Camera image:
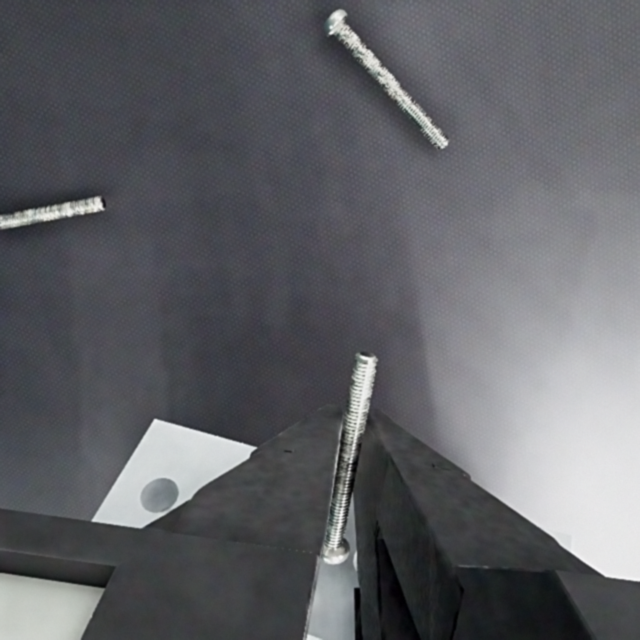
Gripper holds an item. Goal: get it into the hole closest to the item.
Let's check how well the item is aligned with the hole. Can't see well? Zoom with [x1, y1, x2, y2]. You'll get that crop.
[190, 380, 450, 640]
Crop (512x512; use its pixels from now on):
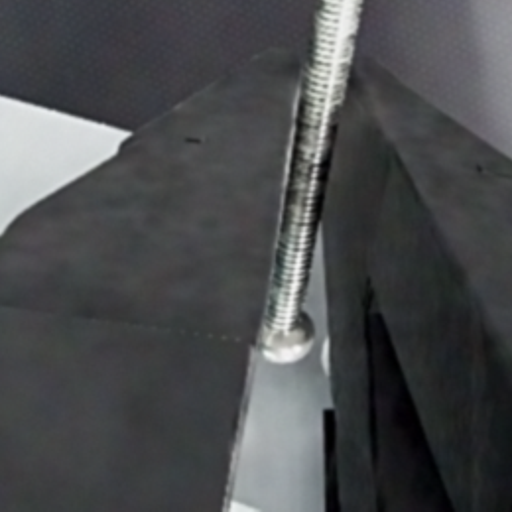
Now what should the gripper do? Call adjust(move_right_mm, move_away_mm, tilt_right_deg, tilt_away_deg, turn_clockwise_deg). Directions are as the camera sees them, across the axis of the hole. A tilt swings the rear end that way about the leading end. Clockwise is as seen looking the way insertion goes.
adjust(8.8, 1.9, -6, -27, 0)
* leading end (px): (275, 345)
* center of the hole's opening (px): (363, 357)
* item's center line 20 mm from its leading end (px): (307, 172)
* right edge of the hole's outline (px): (404, 361)
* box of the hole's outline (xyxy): [322, 318, 404, 399]
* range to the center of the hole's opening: 13.1 cm
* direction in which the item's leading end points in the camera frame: [-0.14, 0.93, 0.33]
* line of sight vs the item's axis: 50°
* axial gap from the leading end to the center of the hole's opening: 5.3 mm
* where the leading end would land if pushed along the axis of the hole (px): (275, 367)
